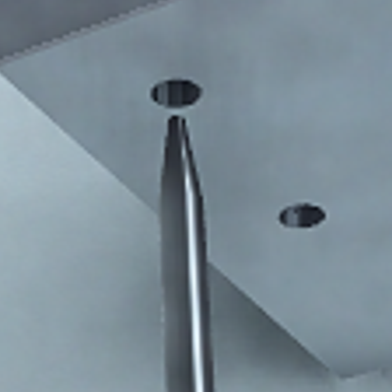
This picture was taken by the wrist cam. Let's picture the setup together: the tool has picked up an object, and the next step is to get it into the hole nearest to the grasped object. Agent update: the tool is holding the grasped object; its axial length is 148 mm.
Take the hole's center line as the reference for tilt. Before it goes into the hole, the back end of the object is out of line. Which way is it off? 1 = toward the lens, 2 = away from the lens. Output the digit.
1
